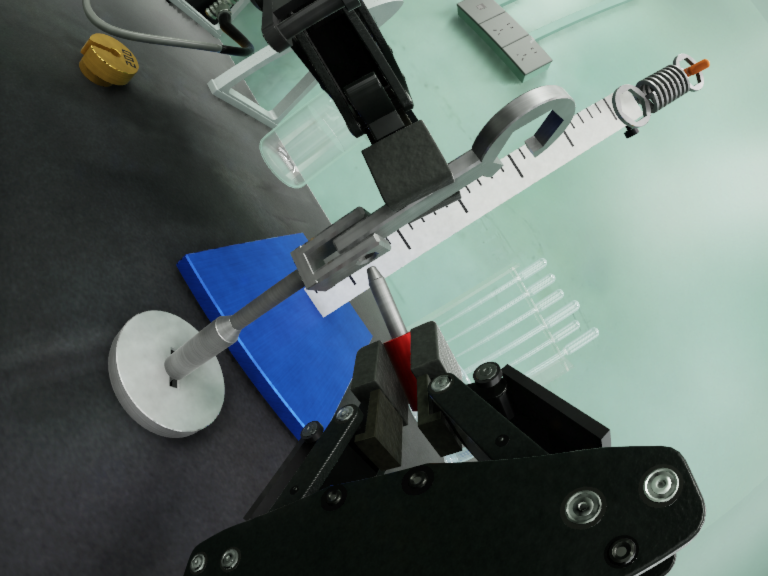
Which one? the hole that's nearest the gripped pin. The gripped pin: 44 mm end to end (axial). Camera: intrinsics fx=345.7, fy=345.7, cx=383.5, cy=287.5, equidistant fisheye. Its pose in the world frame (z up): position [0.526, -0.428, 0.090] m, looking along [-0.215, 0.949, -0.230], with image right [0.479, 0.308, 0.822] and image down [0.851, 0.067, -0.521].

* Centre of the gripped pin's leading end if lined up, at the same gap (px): [370, 264]
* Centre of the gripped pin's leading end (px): [370, 267]
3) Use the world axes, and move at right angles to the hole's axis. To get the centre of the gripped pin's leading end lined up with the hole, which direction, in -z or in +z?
+z
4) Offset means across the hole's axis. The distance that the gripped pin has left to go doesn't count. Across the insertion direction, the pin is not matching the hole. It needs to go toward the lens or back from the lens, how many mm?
Toward the lens, 3 mm.
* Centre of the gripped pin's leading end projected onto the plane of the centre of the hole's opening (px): [367, 261]
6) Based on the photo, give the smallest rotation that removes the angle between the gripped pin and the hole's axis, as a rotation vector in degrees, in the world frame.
[0, -6, -4]
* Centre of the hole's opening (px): [367, 258]
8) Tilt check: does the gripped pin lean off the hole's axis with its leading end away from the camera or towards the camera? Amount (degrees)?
5° towards
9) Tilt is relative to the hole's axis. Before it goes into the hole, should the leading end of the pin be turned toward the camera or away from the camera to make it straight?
away
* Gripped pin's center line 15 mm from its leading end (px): [390, 314]
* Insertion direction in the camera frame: [-0.46, -0.87, 0.21]
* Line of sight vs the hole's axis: 72°
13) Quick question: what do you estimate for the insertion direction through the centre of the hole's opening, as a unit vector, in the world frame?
[-1.00, 0.00, 0.03]
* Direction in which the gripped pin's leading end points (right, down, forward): [-0.39, -0.91, 0.12]
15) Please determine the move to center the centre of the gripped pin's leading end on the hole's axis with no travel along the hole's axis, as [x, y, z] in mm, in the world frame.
[0.0, -2.4, 0.9]
